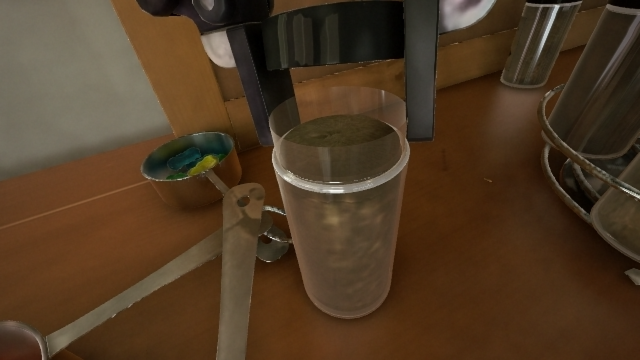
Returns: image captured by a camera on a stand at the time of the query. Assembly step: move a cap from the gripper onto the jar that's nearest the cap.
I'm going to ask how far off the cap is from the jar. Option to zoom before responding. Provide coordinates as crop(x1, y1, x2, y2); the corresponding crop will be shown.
crop(220, 0, 440, 220)
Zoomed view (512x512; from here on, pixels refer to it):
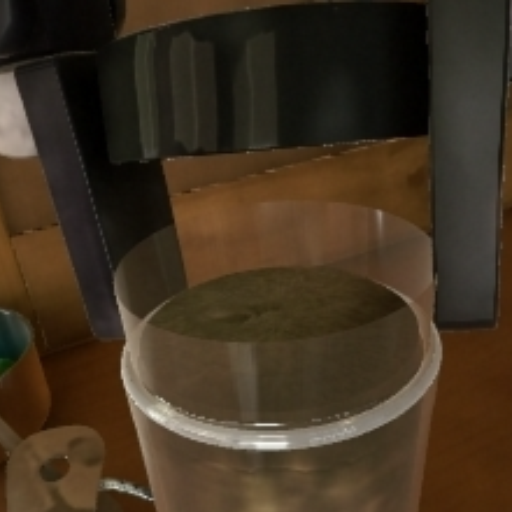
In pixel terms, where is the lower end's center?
[275, 149]
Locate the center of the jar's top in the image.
[276, 326]
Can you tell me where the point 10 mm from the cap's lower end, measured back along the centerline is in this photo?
[271, 64]
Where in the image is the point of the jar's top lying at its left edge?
[140, 335]
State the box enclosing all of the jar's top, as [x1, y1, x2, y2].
[141, 266, 418, 411]
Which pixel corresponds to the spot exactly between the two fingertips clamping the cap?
[289, 322]
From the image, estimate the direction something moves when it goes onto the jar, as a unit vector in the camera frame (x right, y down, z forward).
[0.10, 0.78, 0.62]
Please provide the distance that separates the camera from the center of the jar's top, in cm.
8.2 cm
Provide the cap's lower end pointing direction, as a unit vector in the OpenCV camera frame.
[0.08, 0.91, 0.40]
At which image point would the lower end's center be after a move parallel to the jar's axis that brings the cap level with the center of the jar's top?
[281, 274]
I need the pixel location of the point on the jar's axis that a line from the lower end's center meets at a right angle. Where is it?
[268, 188]
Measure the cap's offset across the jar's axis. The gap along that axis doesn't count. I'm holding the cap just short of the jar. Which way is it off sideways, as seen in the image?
Right.
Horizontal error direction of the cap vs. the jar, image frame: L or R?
R
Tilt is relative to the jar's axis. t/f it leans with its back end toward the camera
false
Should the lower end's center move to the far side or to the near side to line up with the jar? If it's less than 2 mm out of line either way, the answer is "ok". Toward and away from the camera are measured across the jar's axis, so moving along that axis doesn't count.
Near side
